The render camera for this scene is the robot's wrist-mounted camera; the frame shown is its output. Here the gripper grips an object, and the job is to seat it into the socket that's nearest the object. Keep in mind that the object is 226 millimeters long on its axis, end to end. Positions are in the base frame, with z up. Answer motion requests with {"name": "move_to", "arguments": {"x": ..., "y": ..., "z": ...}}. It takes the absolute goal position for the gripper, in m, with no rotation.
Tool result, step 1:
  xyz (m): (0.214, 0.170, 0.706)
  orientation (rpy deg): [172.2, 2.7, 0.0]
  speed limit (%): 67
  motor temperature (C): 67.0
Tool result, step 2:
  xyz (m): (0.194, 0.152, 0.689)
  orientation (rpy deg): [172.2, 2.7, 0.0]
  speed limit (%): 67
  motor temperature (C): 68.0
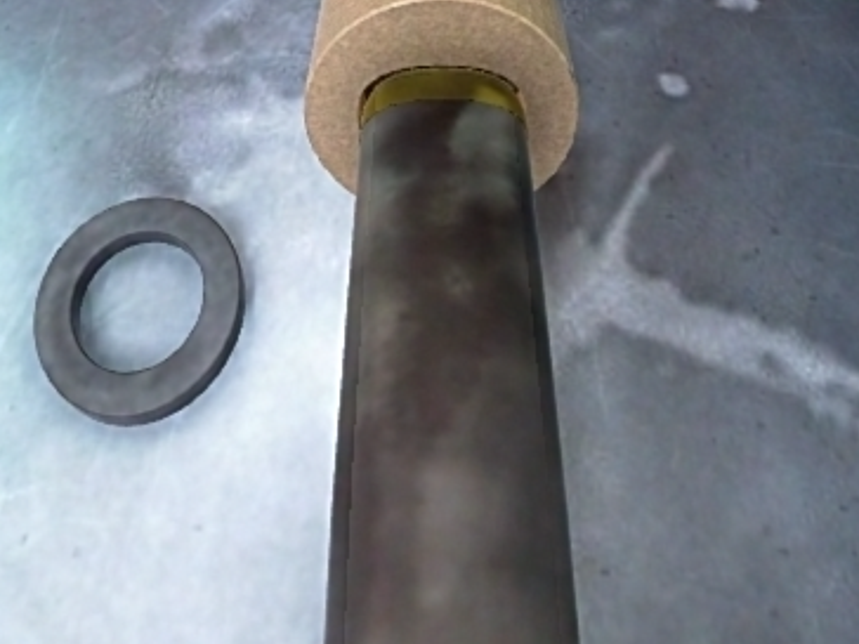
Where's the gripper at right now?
(0.194, 0.152, 0.689)
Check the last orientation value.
[172.2, 2.7, 0.0]
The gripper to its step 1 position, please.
{"name": "move_to", "arguments": {"x": 0.214, "y": 0.170, "z": 0.706}}
